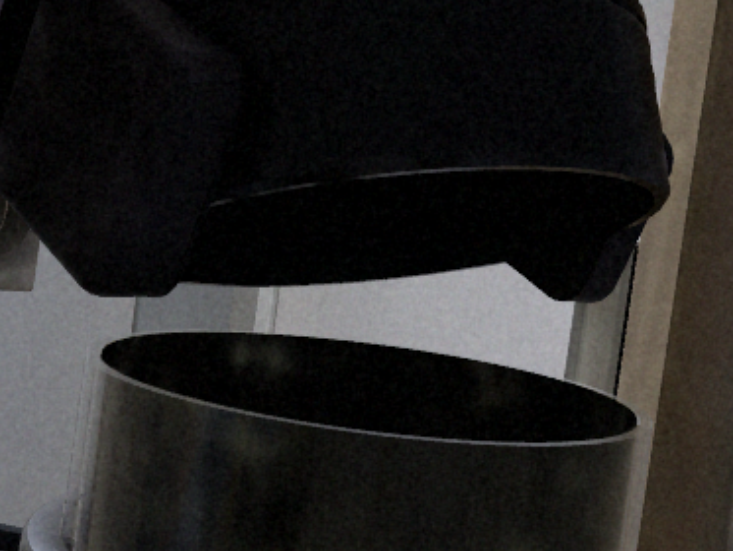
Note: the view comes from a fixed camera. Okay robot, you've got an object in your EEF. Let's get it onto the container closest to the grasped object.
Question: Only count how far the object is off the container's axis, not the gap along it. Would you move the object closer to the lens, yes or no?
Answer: Yes
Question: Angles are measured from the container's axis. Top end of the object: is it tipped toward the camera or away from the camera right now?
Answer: away
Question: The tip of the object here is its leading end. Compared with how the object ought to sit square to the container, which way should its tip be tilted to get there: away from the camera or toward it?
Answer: Away from the camera
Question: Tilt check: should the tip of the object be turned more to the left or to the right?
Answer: left
